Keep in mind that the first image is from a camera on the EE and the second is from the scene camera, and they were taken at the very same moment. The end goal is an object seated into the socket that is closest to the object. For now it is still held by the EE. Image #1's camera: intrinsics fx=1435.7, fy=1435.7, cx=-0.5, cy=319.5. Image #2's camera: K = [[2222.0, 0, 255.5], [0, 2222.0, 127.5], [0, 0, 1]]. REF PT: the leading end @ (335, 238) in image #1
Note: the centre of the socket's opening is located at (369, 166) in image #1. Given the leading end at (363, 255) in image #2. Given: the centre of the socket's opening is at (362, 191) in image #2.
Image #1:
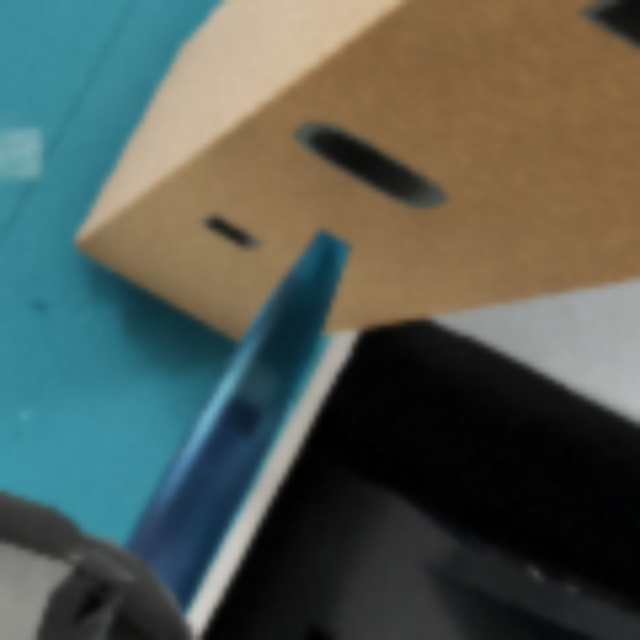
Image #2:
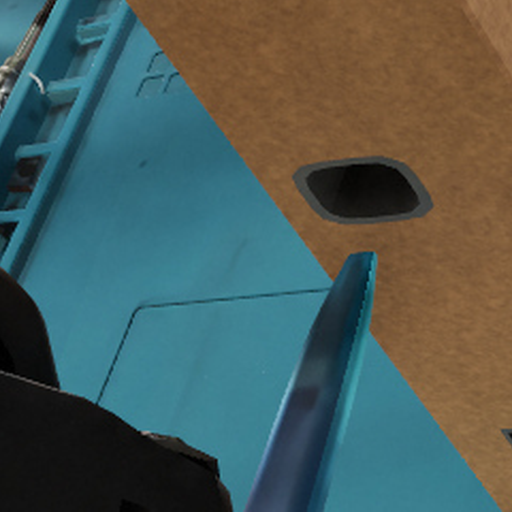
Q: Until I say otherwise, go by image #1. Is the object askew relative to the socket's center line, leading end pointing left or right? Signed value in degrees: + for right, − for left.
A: 0
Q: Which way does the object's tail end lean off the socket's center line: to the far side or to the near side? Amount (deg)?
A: Far side, 1°
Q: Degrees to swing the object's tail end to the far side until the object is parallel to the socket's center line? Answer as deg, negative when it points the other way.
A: -1
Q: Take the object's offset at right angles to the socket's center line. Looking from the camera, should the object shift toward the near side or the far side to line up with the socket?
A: Near side
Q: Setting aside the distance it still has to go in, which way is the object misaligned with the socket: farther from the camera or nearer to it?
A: Farther
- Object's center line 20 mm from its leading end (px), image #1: (242, 414)
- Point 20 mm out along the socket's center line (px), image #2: (312, 333)
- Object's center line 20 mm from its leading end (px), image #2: (316, 405)
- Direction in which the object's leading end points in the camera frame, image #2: [0.28, -0.76, 0.58]
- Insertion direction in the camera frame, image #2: [0.29, -0.75, 0.60]
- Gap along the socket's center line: 7.3 mm
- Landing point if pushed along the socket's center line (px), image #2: (380, 205)
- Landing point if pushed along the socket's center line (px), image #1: (368, 175)
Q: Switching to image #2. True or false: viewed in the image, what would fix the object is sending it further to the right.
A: False
